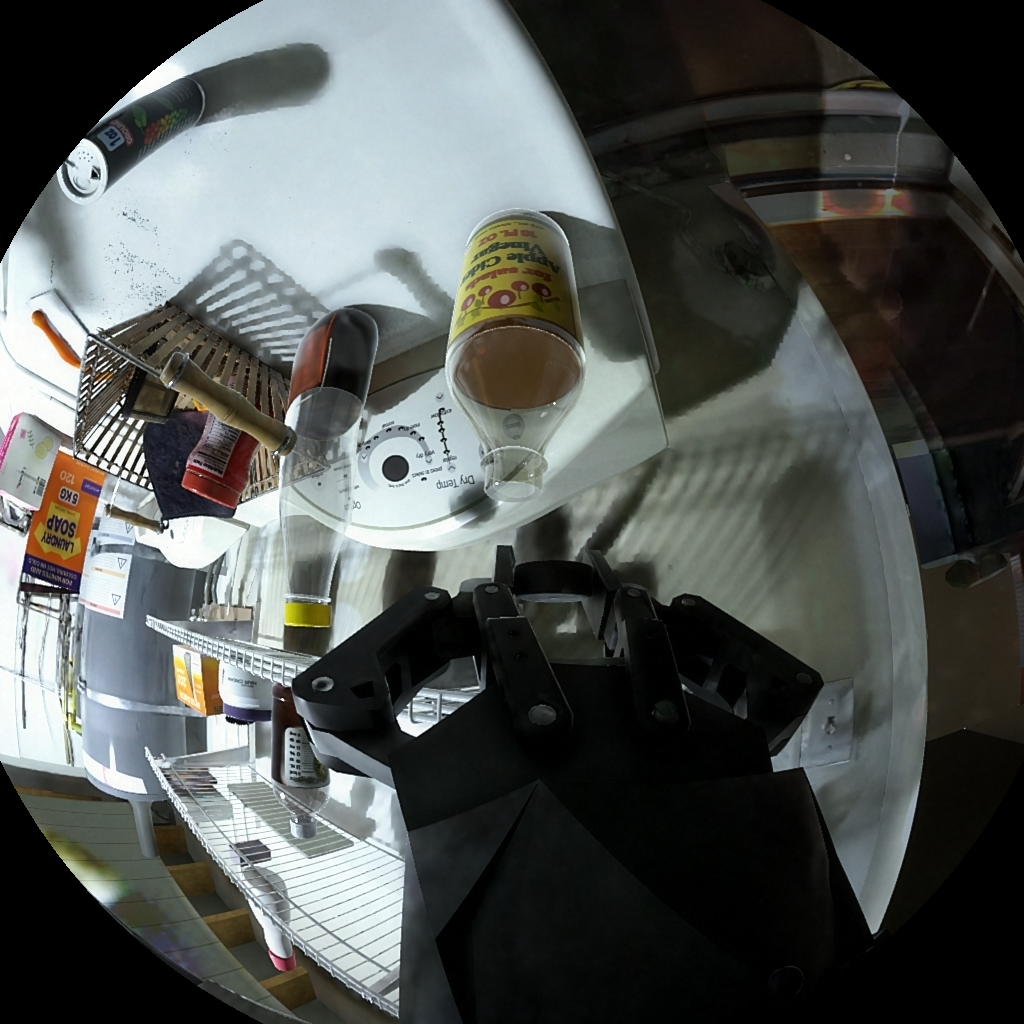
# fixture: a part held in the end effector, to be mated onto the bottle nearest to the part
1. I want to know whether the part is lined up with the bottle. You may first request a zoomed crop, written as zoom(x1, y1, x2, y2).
zoom(420, 410, 660, 650)
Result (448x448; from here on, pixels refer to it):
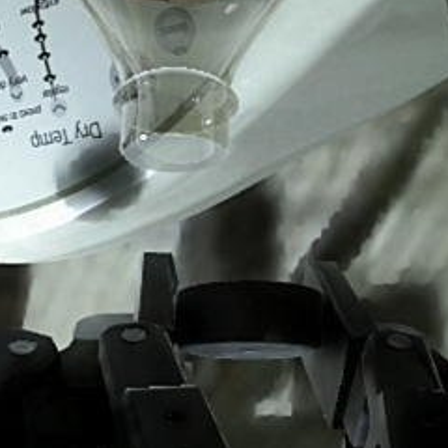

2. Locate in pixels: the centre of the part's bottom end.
[249, 295]

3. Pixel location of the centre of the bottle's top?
[174, 154]

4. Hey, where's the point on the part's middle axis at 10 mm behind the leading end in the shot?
[248, 343]

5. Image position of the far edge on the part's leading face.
[246, 309]

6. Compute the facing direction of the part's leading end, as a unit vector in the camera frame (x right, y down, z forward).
[0.04, -0.94, 0.34]

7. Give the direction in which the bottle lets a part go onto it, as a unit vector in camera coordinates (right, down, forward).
[0.01, -0.94, 0.34]

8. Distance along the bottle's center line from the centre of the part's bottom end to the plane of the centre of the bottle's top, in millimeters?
33 mm

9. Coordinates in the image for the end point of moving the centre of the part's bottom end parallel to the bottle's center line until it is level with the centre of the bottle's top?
[246, 149]

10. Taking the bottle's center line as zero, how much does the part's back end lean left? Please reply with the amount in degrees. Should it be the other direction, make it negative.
1

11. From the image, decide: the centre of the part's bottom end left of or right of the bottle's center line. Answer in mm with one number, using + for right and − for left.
16

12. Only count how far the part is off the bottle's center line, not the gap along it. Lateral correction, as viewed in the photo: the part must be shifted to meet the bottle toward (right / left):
Left
